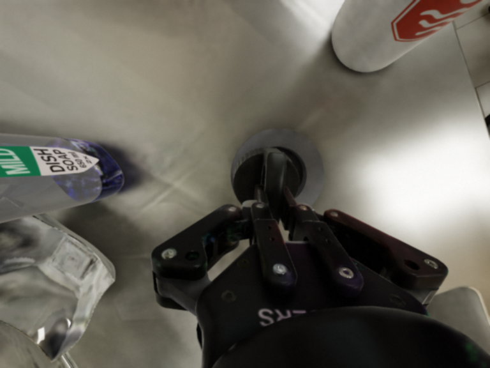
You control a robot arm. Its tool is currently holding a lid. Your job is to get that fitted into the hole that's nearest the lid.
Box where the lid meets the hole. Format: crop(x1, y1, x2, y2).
crop(190, 100, 320, 230)
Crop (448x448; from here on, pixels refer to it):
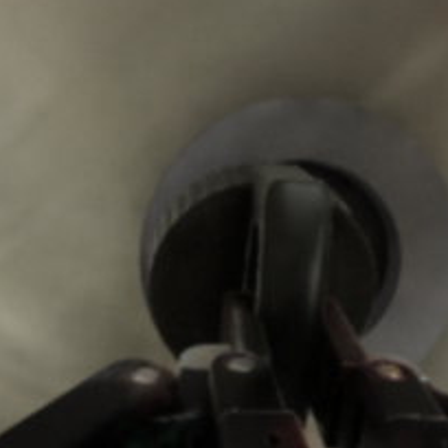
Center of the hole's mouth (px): (298, 262)
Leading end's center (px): (254, 266)
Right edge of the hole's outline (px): (401, 263)
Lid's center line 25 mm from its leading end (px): (264, 299)
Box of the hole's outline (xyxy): [198, 159, 400, 359]
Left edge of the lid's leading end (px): (147, 269)
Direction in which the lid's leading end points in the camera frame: [-0.02, -0.40, 0.91]
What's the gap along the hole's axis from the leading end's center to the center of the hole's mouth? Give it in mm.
Hard to tell when looking along the axis: about 9 to 33 mm. A side view would help.
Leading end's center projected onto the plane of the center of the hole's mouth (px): (253, 261)
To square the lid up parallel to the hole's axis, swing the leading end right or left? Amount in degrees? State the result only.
5° right
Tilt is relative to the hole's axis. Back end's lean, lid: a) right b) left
a
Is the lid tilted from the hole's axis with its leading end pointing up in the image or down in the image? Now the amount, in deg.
15° up
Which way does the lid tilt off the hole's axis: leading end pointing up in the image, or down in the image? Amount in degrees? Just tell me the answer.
15° up
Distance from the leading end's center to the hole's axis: 15.6 mm
